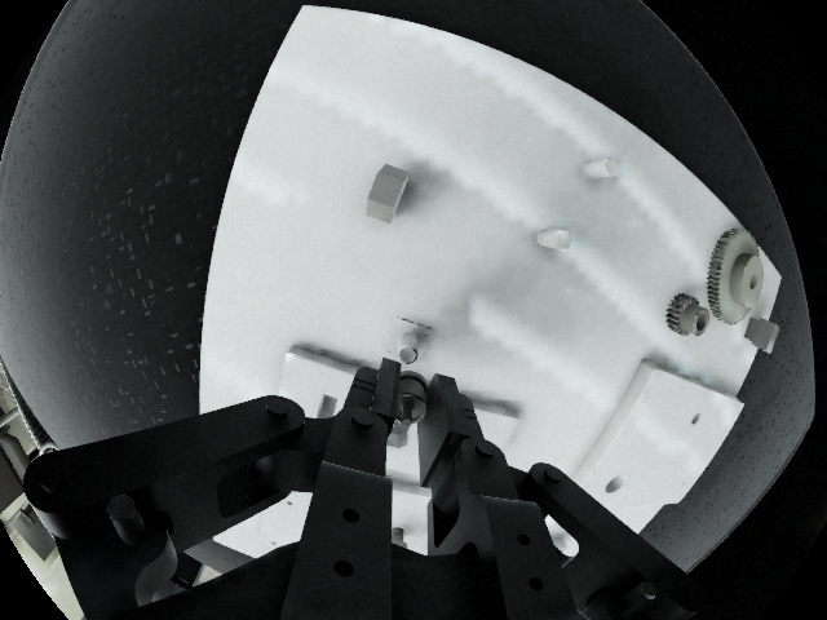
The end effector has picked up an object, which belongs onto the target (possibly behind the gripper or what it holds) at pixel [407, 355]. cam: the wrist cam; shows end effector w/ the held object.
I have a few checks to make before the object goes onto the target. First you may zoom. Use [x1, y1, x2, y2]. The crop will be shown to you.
[340, 310, 470, 440]
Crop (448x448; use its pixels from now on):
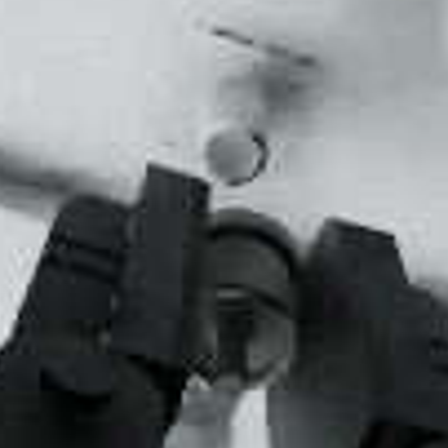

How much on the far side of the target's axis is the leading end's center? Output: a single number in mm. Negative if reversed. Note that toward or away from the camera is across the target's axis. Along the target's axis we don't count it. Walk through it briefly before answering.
Leading end at (235, 263), target at (232, 155)
Gap along the axis ≈ 8.8 mm
Pushed straight on, it lands at (235, 227)
Its miss has a component of 72.1 px further from the camera
Scale that way ≈ 7.68 px/mm
Offset = 72.1 / 7.68 = 9.4 mm
So: 9.4

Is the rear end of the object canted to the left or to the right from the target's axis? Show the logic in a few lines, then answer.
Leading end at (235, 263)
20 mm back along its center line: (230, 373)
If it were straight, that would be at (237, 365)
The difference has a component of 7.3 px to the left
At about 10.5 px/mm, that's 7.3 / 10.5 = 0.7 mm
Its rear end leans asin(0.7 / 20) = 2° that way, so its leading end points to the right
So: left

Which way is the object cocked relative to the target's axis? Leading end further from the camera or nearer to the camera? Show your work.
Leading end at (235, 263)
20 mm back along its center line: (230, 373)
If it were straight, that would be at (237, 365)
The difference has a component of 8.0 px further from the camera
At about 8.45 px/mm, that's 8.0 / 8.45 = 0.9 mm
Its rear end leans asin(0.9 / 20) = 3° that way, so its leading end points nearer to the camera
So: nearer

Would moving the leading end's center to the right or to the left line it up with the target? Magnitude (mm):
left, 0.2 mm

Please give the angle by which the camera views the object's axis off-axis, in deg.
32°

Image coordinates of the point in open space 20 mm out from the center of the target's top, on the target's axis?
(233, 236)

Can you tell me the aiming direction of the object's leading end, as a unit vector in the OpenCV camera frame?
[0.01, -0.32, 0.95]
